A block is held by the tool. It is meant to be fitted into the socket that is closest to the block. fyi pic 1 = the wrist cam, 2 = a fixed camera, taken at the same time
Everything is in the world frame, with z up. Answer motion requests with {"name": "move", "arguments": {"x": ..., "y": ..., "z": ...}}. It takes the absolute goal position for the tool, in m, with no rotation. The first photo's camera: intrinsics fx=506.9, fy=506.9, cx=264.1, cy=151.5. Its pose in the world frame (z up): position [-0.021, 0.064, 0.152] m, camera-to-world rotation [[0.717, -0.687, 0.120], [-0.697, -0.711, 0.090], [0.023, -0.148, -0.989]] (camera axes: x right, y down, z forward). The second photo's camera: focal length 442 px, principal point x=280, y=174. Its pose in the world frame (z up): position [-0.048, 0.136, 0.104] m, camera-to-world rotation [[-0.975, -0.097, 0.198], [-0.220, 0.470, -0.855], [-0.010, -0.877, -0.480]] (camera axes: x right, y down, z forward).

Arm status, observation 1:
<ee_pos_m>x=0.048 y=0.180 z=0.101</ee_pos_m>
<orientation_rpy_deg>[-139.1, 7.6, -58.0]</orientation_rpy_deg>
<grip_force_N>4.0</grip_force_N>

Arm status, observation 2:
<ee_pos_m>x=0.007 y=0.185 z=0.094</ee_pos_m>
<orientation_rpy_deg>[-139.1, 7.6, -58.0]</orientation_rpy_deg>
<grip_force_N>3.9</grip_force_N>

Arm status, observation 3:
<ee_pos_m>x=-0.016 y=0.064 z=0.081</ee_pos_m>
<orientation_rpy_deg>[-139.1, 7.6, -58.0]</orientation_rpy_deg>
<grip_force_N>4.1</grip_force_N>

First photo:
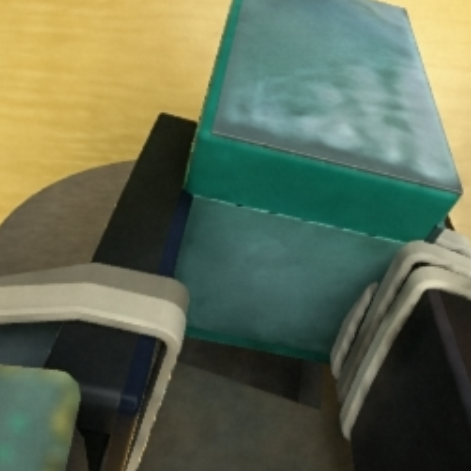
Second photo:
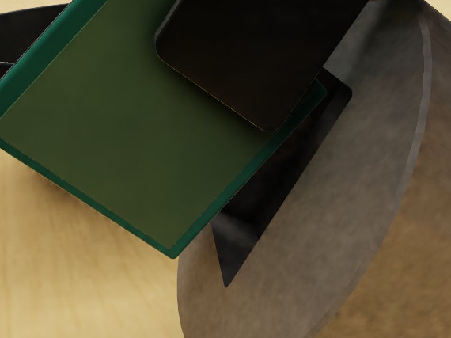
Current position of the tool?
x=-0.016 y=0.064 z=0.081
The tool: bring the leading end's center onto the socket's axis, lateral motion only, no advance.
{"name": "move", "arguments": {"x": -0.017, "y": 0.064, "z": 0.082}}
